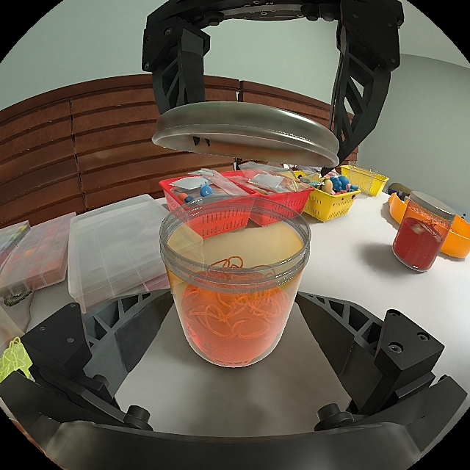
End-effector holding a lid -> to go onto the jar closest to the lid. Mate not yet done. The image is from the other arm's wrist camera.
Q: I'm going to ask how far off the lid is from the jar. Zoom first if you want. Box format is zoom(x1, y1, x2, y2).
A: zoom(110, 110, 390, 390)
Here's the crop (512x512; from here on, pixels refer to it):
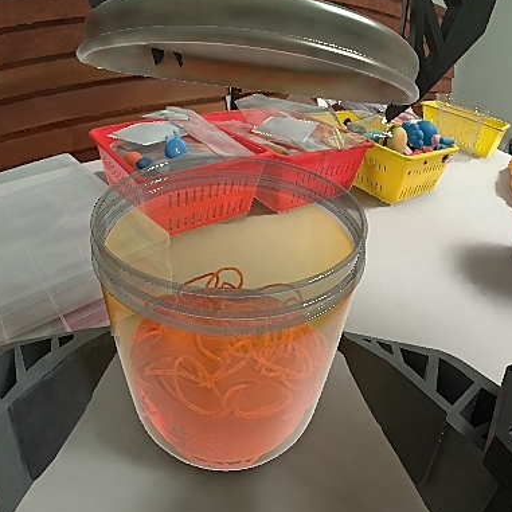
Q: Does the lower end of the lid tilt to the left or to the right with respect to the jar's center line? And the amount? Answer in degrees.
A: 5° left
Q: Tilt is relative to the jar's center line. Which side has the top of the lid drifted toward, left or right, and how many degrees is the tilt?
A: Right, 5°
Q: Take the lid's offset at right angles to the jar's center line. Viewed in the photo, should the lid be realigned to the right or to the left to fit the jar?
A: Left
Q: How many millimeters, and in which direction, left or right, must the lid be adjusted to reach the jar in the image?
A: 3.7 mm, left
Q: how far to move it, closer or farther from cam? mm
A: farther, 2.2 mm
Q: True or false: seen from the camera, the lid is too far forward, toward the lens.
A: True
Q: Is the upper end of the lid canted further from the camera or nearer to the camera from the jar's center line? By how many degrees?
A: 14° further
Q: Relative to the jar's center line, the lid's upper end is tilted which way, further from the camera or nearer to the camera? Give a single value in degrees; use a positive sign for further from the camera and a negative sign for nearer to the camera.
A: 14
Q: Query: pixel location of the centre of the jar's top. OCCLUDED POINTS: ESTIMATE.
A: (229, 201)
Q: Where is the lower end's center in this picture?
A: (247, 76)
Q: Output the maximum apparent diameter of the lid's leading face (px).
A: 345
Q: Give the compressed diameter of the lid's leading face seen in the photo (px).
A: 44
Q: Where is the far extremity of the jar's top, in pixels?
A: (232, 154)
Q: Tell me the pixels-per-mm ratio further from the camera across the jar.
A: 1.5
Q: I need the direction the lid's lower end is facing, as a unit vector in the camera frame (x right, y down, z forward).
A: [-0.12, 0.95, 0.30]
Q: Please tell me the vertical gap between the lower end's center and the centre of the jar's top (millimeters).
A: 36.4
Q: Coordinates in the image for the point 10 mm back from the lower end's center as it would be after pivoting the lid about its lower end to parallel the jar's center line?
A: (248, 37)
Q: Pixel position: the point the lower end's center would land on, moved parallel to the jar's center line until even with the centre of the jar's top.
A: (242, 205)
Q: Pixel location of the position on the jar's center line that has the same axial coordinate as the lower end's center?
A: (232, 75)
